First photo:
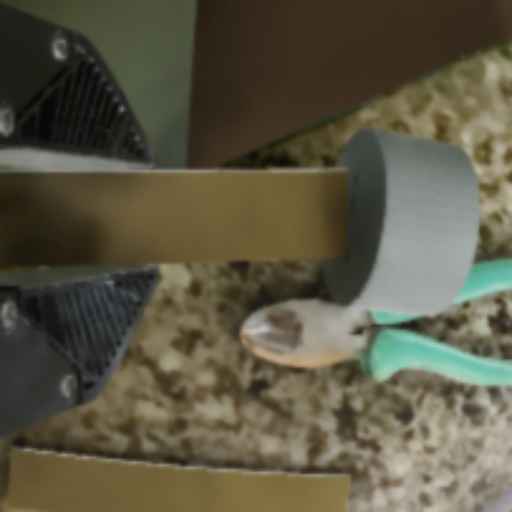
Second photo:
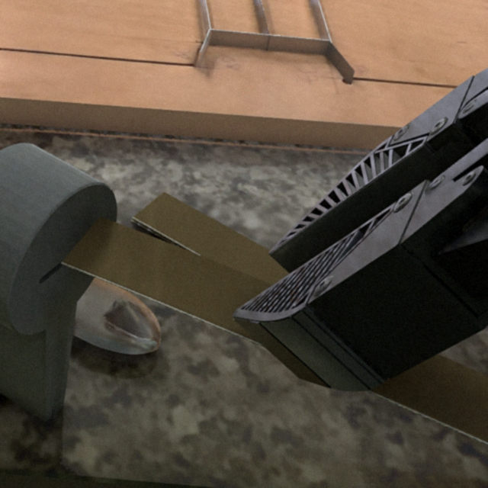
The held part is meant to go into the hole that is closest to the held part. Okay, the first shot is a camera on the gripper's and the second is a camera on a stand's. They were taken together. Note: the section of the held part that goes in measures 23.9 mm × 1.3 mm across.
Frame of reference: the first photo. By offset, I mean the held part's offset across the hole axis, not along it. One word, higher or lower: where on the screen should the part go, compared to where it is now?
lower

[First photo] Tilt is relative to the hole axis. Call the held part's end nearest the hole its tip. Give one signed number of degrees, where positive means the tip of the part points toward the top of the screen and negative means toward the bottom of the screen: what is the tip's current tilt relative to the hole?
9.1

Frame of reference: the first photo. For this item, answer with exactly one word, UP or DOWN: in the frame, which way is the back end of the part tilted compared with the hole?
DOWN

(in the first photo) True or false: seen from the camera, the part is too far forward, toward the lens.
True

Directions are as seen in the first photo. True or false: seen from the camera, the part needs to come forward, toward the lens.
False

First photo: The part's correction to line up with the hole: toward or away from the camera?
Away
